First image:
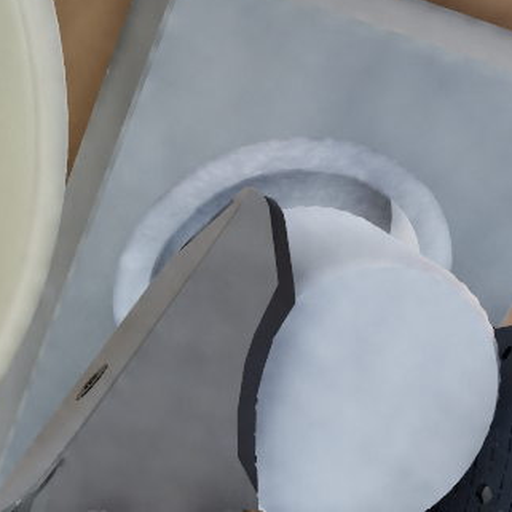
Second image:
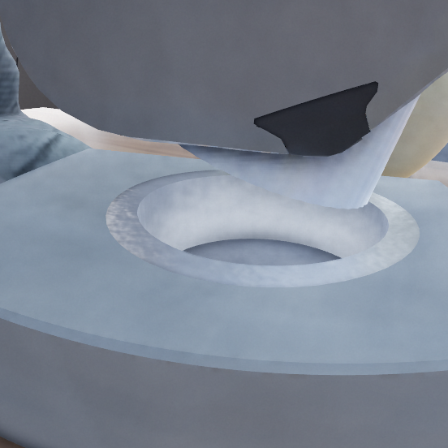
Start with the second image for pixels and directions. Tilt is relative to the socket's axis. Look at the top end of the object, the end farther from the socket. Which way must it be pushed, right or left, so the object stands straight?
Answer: Left
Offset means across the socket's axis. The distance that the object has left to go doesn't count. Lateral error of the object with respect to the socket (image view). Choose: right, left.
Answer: Left
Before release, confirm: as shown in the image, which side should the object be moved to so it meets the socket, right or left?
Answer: Right
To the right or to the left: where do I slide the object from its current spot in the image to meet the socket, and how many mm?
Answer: To the right, 0.8 mm
